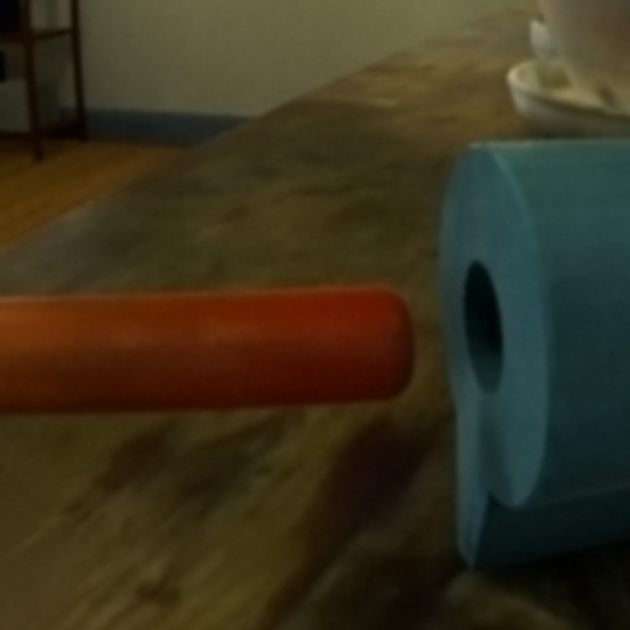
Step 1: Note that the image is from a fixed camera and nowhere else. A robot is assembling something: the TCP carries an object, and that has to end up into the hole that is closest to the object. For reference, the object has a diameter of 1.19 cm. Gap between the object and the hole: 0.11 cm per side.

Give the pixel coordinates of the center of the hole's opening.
(481, 328)
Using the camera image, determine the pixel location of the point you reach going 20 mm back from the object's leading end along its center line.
(217, 351)
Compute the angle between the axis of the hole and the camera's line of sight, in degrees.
74
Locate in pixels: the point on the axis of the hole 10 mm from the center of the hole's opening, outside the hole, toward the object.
(385, 338)
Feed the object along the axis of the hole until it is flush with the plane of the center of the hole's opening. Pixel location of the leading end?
(474, 334)
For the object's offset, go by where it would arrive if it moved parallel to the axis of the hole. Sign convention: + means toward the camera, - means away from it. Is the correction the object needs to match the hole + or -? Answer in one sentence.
The correction is +.
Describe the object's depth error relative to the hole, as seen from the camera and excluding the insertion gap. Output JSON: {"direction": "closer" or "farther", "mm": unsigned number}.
{"direction": "farther", "mm": 3}
